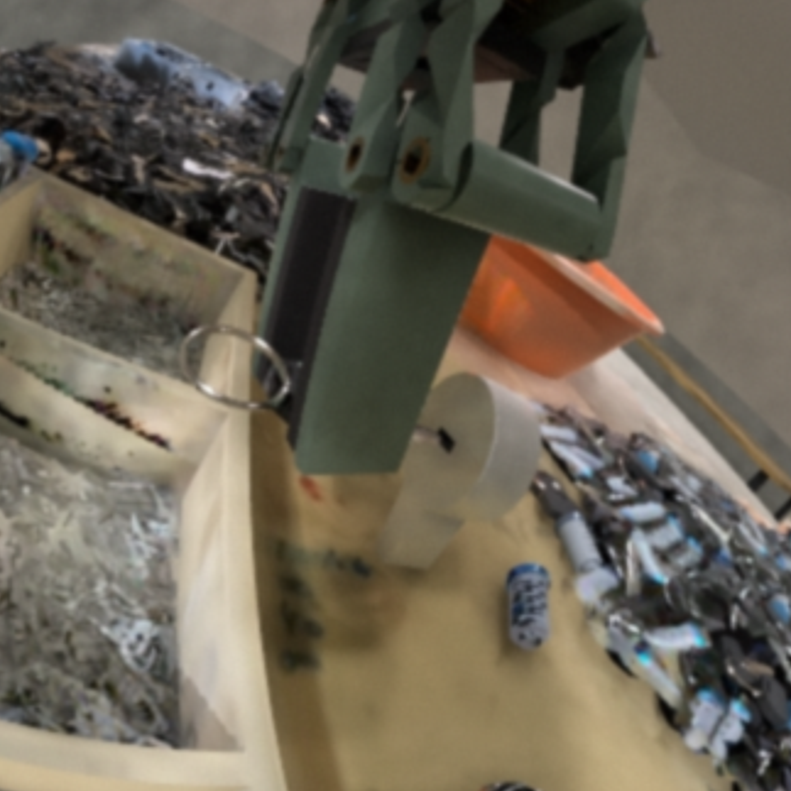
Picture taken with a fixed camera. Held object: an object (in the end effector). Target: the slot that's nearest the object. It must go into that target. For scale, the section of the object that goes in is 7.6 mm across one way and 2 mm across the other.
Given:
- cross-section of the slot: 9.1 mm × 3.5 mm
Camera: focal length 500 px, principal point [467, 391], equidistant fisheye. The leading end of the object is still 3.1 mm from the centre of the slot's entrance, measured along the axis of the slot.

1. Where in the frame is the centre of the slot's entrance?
[444, 439]
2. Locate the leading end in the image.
[438, 439]
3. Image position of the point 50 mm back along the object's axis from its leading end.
[289, 393]
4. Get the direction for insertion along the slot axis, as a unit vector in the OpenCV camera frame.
[0.74, 0.32, 0.59]
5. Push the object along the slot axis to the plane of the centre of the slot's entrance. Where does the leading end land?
[447, 442]
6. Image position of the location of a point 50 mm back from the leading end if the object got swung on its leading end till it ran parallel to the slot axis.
[277, 381]
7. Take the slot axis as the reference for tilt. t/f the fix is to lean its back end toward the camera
false
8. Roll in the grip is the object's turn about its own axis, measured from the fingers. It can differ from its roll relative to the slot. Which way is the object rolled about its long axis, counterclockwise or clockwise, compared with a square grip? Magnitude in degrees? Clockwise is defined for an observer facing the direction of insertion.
Can't tell exactly from this view: somewhere between 14.0 degrees clockwise and 24.0 degrees counterclockwise. I'd look again from closer, or from another side.
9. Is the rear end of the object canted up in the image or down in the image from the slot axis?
Down
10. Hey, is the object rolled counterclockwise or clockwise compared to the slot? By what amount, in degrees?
Can't tell exactly from this view: somewhere between 22.0 degrees clockwise and 16.0 degrees counterclockwise. I'd look again from closer, or from another side.
